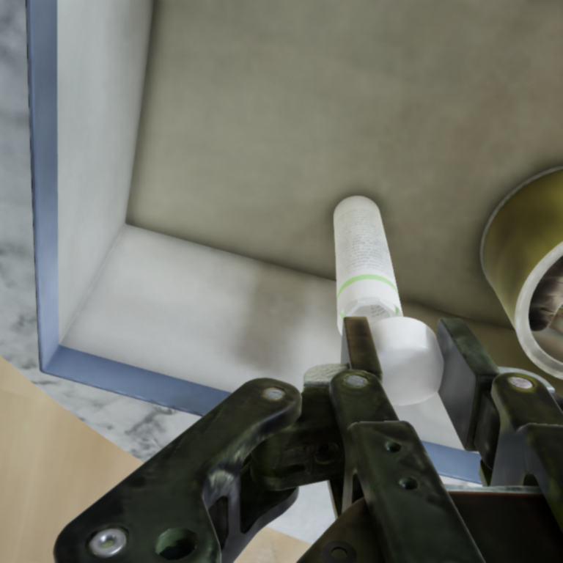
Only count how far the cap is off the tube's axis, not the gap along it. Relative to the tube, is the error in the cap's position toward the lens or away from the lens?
Toward the lens

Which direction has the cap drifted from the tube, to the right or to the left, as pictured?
It has drifted to the right.

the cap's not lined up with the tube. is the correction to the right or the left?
to the left

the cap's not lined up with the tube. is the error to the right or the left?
to the right
